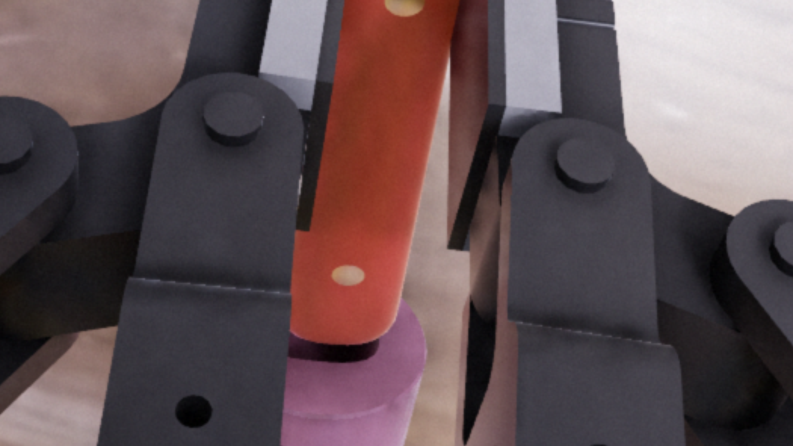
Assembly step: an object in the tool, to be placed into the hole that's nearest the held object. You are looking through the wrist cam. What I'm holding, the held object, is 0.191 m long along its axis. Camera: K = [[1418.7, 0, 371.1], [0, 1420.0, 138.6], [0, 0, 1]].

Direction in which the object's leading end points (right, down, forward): [-0.14, 0.68, 0.72]

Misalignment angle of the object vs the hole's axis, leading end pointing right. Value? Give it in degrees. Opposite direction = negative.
0
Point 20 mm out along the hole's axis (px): (337, 230)
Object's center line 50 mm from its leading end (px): (382, 82)

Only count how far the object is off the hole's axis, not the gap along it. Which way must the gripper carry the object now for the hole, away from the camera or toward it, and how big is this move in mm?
Away from the camera, 5.4 mm.

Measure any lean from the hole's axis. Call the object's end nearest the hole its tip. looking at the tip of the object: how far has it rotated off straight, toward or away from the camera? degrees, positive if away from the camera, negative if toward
+11°

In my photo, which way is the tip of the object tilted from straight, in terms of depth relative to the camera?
Away from the camera
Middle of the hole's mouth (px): (317, 332)
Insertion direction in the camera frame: [-0.17, 0.80, 0.57]

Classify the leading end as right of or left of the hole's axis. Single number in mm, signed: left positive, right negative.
-1.9

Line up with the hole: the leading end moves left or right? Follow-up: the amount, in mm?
Left, 1.9 mm
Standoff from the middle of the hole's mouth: 6.4 mm
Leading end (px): (331, 327)
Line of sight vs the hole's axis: 47 degrees
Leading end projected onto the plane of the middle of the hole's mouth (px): (324, 359)
